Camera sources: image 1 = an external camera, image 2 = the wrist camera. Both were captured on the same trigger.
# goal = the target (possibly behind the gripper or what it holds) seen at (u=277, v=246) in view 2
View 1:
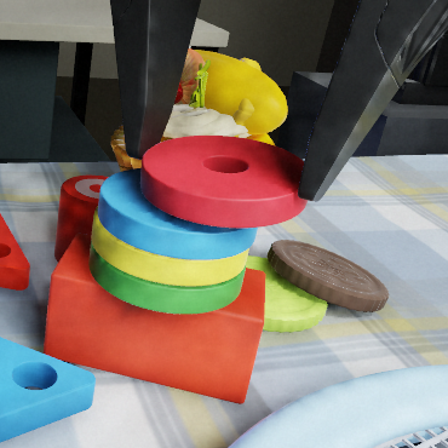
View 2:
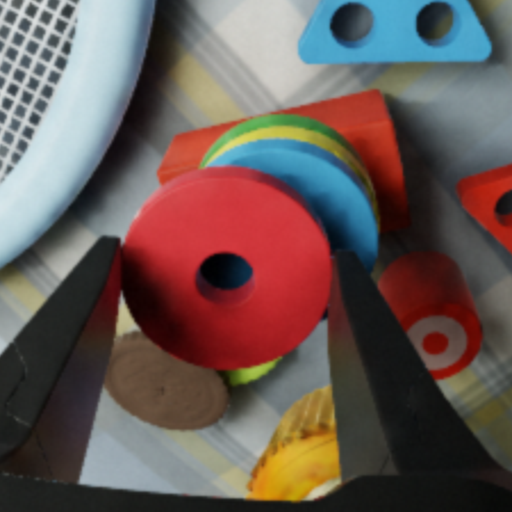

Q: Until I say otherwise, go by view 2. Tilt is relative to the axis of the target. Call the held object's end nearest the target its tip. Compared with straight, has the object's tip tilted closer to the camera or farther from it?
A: Farther from the camera.

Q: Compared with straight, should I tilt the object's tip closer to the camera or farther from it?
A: Closer to the camera.

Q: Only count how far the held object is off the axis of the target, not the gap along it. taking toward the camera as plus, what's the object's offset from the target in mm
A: -3.6 mm

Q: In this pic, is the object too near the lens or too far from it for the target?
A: Too far

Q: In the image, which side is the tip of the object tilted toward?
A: Left

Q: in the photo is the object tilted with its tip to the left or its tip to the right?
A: left

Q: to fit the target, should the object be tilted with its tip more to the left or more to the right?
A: right

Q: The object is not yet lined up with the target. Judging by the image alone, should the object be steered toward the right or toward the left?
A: Toward the right

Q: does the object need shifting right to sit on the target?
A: yes
